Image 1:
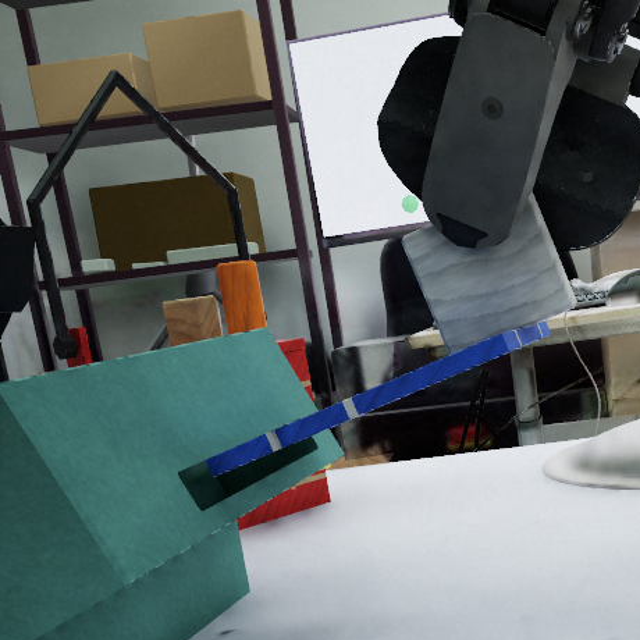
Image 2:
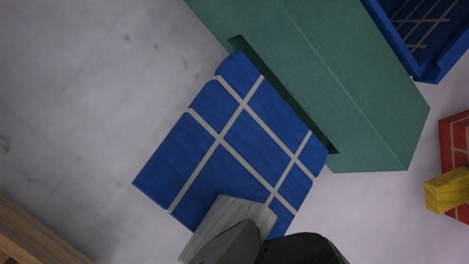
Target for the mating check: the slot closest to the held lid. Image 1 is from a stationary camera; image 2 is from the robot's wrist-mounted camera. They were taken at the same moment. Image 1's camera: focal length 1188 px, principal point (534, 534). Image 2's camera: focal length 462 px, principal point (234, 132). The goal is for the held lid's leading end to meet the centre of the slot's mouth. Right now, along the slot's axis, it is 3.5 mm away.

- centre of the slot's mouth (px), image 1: (257, 458)
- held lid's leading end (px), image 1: (264, 446)
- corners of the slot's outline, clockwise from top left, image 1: (176, 472), (300, 417), (319, 448), (201, 512)
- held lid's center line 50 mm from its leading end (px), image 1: (457, 364)
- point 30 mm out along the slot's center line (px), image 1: (361, 396)
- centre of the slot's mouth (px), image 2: (286, 100)
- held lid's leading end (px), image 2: (285, 104)
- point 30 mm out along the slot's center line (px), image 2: (256, 152)
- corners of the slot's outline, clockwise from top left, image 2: (226, 39), (240, 33), (340, 153), (325, 154)
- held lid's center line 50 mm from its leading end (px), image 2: (223, 198)
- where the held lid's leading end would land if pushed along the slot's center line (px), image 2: (288, 98)
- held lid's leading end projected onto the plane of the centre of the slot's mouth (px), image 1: (252, 453)

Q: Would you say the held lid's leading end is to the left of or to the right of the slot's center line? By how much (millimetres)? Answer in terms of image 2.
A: right, 0.3 mm

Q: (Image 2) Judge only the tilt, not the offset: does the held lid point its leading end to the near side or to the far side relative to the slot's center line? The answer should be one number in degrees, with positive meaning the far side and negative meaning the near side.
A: -7.1

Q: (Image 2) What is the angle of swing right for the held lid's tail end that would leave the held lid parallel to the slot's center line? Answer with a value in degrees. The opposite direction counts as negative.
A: 2.6

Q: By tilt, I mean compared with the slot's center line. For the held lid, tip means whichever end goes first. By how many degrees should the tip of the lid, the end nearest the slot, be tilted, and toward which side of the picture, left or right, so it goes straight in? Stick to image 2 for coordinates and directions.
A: 2.6° to the left

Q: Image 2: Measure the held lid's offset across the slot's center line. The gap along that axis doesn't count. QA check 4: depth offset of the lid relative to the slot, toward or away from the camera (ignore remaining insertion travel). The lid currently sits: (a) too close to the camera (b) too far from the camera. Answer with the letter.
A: a

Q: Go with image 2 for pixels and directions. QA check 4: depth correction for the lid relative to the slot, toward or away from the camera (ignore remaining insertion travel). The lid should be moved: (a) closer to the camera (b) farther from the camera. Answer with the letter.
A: b

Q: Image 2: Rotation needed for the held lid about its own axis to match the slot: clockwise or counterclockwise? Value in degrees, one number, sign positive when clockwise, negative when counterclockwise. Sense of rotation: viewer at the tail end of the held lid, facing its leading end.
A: -1.3

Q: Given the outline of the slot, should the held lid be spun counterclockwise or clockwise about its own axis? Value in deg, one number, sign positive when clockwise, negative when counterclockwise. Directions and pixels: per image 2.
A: -1.3

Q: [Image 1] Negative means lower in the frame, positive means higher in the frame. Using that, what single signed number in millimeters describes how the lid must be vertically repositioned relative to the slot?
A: -1.6 mm

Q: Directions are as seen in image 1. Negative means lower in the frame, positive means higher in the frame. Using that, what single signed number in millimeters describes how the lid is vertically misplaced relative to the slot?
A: +1.6 mm

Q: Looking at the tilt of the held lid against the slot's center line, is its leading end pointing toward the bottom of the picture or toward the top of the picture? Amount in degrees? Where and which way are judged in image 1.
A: up, 7.4°
